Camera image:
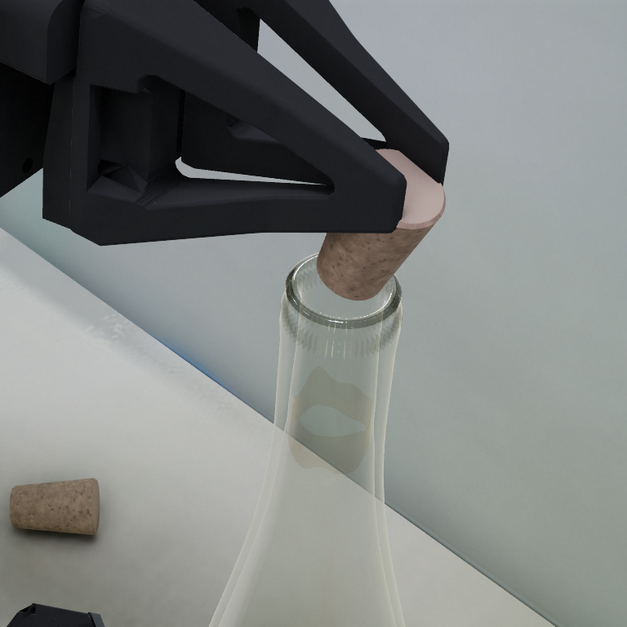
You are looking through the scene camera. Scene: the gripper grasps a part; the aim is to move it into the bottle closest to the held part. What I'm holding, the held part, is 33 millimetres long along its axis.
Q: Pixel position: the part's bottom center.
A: [348, 273]
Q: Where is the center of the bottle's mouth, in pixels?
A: [344, 285]
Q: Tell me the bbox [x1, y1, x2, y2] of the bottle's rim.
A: [298, 255, 389, 316]
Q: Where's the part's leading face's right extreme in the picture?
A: [382, 283]
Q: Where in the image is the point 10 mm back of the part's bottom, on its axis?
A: [363, 248]
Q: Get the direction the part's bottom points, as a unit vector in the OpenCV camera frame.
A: [-0.33, 0.57, 0.75]
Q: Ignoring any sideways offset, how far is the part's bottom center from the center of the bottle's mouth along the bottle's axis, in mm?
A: 5 mm
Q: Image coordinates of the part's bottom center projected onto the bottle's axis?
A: [345, 269]
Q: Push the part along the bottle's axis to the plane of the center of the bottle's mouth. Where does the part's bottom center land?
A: [347, 290]
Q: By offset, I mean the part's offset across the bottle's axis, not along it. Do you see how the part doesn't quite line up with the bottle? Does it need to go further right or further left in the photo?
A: It needs to go further left.
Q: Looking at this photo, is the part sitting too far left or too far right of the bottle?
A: It's sitting too far right.
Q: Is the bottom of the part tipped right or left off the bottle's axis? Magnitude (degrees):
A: 16.6° left
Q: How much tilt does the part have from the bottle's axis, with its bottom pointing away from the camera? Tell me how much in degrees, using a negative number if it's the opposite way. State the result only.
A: 9.3
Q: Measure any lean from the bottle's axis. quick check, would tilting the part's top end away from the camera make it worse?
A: no
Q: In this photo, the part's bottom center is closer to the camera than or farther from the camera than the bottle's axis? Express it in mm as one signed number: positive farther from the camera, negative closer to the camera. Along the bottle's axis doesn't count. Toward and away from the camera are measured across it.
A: -2
